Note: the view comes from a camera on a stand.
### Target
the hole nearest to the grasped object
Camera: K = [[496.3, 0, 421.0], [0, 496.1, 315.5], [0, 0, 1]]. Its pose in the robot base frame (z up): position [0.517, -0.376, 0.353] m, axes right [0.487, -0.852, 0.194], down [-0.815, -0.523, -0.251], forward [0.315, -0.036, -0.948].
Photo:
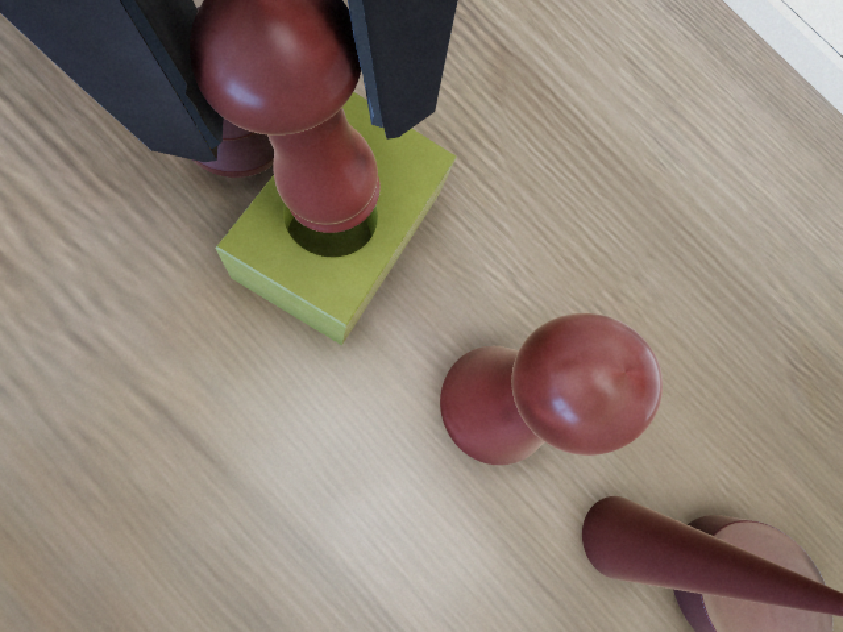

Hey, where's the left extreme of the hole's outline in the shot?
[283, 209]
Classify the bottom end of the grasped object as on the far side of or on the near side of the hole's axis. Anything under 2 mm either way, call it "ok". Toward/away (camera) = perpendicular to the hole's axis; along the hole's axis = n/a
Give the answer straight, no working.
ok
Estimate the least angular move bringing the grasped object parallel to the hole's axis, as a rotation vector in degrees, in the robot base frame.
[11, 7, 0]
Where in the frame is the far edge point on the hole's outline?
[333, 172]
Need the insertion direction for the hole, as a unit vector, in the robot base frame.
[0.00, 0.00, -1.00]
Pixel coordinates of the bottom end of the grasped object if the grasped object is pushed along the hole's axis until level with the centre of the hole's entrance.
[332, 213]
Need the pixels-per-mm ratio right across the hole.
3.6
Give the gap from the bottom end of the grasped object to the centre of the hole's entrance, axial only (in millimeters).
13.3 mm
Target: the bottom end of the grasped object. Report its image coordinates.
[333, 190]
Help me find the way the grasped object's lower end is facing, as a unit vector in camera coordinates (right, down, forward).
[0.03, 0.25, 0.97]
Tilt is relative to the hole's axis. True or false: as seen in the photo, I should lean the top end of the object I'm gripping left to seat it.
False
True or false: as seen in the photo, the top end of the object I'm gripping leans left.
True
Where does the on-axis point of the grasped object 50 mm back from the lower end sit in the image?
[270, 36]
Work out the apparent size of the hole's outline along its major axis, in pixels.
95 px
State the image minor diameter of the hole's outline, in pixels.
84 px
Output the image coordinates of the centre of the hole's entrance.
[331, 213]
